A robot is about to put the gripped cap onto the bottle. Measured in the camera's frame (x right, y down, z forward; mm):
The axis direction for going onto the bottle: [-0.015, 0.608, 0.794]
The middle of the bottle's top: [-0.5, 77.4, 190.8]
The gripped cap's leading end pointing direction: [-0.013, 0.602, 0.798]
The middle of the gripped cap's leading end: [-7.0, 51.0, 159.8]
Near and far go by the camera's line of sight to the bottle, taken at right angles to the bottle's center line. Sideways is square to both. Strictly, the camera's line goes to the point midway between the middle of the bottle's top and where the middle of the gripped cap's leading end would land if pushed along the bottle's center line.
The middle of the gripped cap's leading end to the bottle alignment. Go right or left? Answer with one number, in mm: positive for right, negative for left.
7
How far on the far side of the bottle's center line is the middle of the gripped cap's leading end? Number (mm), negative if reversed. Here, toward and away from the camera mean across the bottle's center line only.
2
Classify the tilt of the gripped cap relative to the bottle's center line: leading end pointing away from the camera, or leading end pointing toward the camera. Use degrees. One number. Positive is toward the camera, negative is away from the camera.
-0.5
